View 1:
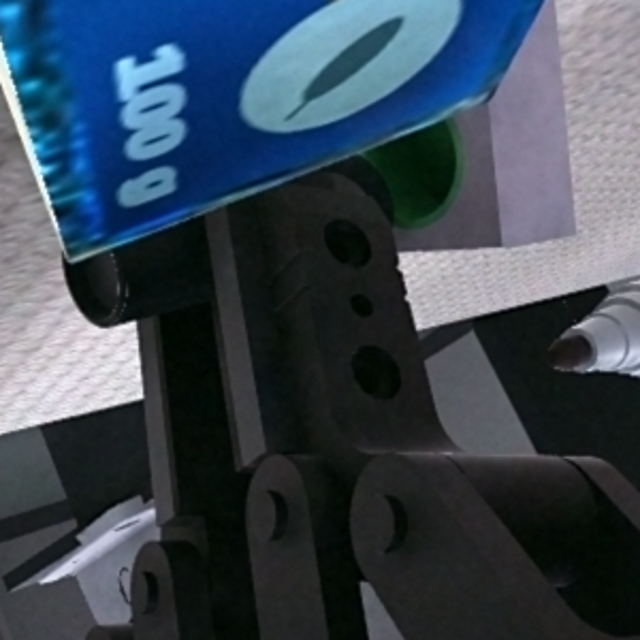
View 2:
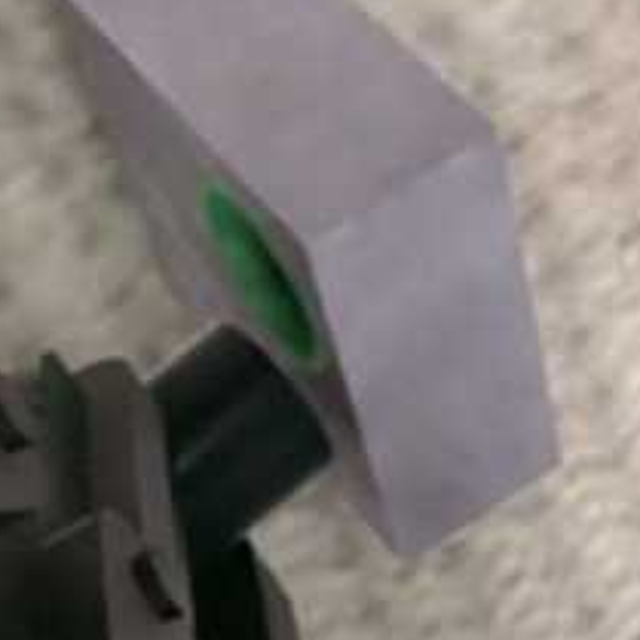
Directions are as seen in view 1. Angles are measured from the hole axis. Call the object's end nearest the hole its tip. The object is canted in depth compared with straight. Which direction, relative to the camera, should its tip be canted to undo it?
Away from the camera

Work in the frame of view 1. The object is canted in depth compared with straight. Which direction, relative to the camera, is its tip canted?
Toward the camera

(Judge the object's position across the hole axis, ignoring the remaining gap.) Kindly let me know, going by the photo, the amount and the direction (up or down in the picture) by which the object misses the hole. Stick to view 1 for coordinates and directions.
Down, 6 mm

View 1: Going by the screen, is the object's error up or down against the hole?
The error is down on the screen.

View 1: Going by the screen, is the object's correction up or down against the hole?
The correction is up on the screen.

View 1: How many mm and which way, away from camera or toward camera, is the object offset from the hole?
7 mm away from the camera.

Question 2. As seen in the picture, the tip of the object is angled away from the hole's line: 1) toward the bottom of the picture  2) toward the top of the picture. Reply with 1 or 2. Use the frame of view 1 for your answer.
2

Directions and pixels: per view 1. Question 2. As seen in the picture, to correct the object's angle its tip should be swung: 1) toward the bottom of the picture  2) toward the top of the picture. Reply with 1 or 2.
1

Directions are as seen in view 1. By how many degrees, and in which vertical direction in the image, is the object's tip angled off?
5° up
